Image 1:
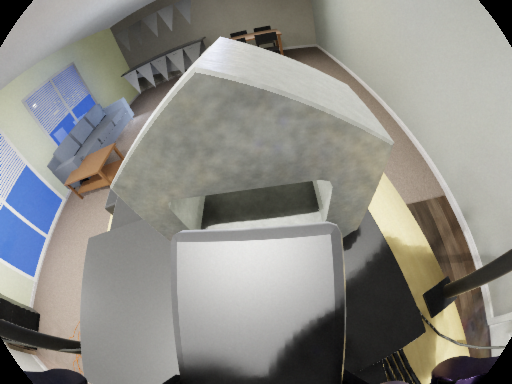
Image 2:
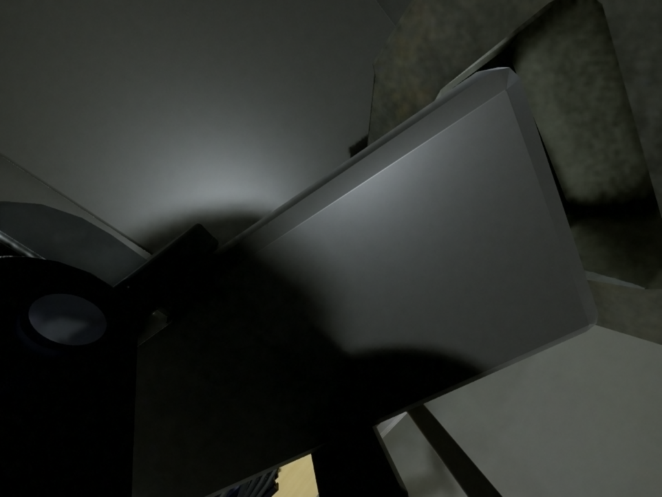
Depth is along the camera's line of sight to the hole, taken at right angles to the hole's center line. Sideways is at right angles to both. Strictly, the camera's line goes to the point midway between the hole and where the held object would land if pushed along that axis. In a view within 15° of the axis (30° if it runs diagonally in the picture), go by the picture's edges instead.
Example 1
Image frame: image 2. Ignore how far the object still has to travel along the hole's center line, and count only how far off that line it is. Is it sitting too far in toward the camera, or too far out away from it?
Too far out away from it

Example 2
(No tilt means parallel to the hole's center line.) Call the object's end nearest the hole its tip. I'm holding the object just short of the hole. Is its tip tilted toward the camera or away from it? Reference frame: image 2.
Toward the camera.

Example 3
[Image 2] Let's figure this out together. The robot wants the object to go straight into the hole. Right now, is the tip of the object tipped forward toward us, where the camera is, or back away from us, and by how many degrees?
Forward toward us, 14 degrees.
